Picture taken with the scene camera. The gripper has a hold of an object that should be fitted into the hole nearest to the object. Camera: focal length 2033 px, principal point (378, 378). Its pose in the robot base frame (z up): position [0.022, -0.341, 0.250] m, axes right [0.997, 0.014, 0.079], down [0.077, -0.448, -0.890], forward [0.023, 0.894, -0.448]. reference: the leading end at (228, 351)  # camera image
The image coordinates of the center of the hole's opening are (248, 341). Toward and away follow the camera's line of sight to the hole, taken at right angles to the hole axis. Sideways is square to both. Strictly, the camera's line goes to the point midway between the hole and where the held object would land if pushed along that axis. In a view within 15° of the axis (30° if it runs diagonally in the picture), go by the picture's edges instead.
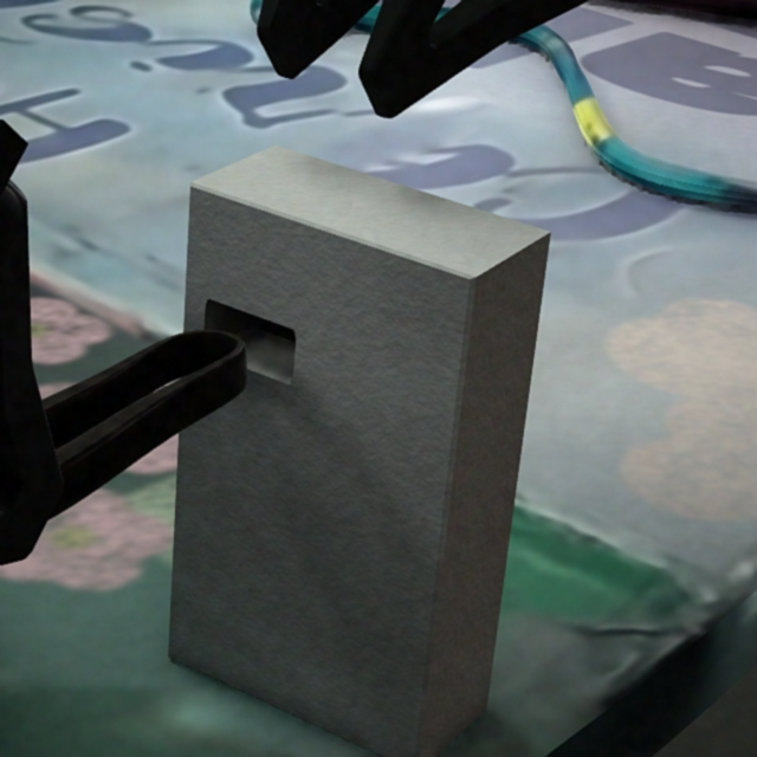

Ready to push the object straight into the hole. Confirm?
Not yet. Twist the object 7 degrees clockwise, as seen from its back end. Then slide it straight in.
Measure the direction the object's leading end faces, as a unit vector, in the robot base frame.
[0.52, 0.85, 0.00]
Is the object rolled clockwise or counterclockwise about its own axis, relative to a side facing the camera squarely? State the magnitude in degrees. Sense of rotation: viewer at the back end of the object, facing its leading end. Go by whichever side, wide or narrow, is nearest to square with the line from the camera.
clockwise, 34 degrees
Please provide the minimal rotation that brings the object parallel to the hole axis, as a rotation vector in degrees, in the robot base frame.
[0, 0, 0]
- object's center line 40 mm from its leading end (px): (92, 428)
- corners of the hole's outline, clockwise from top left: (205, 297), (296, 330), (292, 385), (202, 352)
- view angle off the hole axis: 42 degrees
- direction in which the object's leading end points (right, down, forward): [0.53, -0.34, 0.77]
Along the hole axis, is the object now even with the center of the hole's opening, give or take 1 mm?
no
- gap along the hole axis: 6.5 mm
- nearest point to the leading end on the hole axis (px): (228, 352)
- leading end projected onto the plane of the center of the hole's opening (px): (249, 340)
